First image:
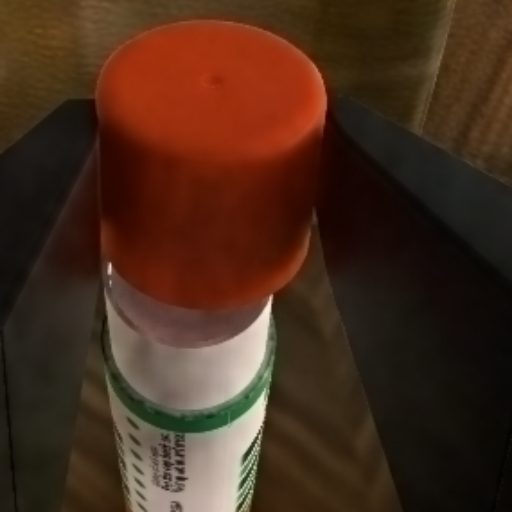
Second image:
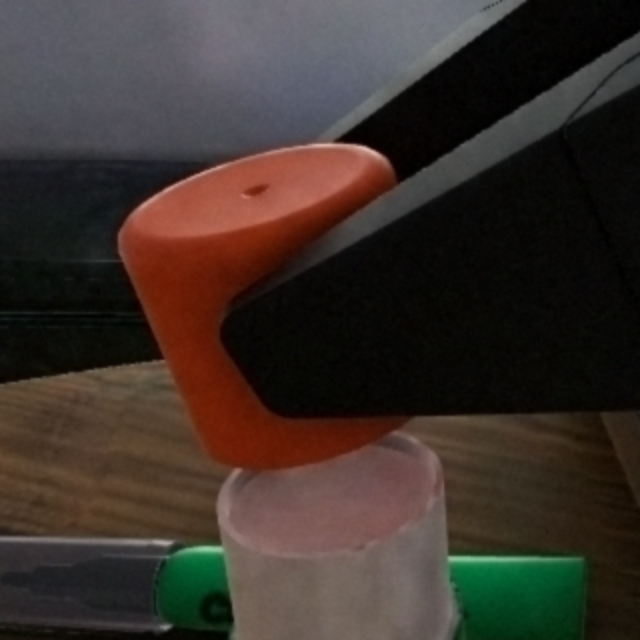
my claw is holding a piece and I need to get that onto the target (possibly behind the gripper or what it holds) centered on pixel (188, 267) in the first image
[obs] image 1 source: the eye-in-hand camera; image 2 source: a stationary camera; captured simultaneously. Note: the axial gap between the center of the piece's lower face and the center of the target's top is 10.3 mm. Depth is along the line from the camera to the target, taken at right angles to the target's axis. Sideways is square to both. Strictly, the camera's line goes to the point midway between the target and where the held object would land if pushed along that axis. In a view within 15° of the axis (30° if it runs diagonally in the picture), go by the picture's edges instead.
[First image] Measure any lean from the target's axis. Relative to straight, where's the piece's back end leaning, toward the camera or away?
It's leaning away from the camera.

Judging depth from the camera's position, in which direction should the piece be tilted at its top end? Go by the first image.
Toward the camera's position

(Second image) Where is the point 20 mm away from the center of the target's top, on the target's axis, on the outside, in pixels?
(315, 319)

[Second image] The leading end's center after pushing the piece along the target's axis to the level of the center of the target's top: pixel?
(338, 474)

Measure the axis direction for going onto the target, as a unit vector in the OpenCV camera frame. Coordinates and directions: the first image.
[0.01, 0.67, 0.74]

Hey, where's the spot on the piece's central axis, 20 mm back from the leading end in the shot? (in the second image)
(266, 220)

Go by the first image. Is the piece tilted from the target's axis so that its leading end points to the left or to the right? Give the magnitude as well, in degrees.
left, 1°

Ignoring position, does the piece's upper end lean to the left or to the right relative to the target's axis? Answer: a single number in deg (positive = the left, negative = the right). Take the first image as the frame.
-1

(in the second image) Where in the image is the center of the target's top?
(333, 485)

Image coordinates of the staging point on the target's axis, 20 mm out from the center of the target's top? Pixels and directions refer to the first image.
(188, 180)

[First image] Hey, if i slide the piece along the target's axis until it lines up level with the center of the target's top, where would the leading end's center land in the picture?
(203, 270)

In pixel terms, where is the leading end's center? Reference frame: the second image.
(329, 393)

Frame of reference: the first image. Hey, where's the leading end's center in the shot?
(204, 228)

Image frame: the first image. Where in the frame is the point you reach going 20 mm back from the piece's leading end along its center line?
(210, 102)

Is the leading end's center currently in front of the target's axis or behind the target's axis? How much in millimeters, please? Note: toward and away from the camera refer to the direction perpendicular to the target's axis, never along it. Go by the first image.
in front, 0.4 mm

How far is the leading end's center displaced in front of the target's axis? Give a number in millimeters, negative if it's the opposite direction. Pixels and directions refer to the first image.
0.4

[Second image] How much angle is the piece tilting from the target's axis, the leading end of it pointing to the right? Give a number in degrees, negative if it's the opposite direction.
12

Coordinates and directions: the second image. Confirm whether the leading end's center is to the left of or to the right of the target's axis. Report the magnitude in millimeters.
right, 0.6 mm

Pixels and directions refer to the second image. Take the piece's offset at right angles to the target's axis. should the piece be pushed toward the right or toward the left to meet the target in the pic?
toward the left

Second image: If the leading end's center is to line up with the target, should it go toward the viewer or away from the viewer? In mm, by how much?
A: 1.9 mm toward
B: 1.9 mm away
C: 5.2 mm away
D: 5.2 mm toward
A
